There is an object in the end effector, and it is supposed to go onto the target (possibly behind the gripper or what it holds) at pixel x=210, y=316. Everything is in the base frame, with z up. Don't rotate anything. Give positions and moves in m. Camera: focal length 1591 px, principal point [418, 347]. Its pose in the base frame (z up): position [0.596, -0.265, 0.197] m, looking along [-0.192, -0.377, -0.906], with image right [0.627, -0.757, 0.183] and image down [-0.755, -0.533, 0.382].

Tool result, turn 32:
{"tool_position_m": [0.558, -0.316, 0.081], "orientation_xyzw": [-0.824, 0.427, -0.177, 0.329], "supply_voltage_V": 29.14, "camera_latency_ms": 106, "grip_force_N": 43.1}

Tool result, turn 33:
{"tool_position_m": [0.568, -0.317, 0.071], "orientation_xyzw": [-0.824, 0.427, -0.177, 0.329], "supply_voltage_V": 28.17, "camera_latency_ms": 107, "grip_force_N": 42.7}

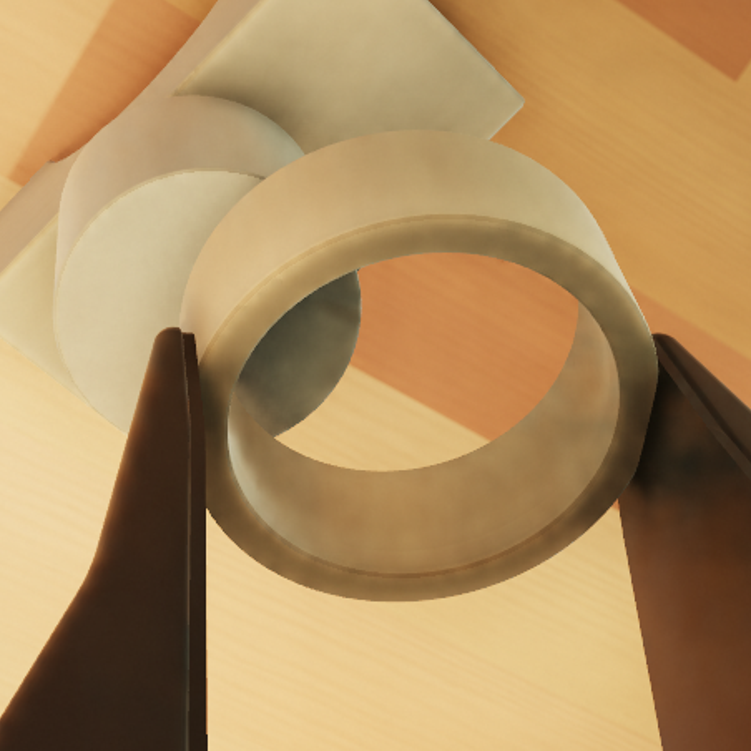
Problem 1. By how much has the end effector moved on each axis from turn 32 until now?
[0.010, -0.001, -0.010]

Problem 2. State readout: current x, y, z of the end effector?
[0.568, -0.317, 0.071]

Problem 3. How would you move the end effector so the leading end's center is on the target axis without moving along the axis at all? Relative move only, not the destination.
[-0.011, 0.013, 0.000]
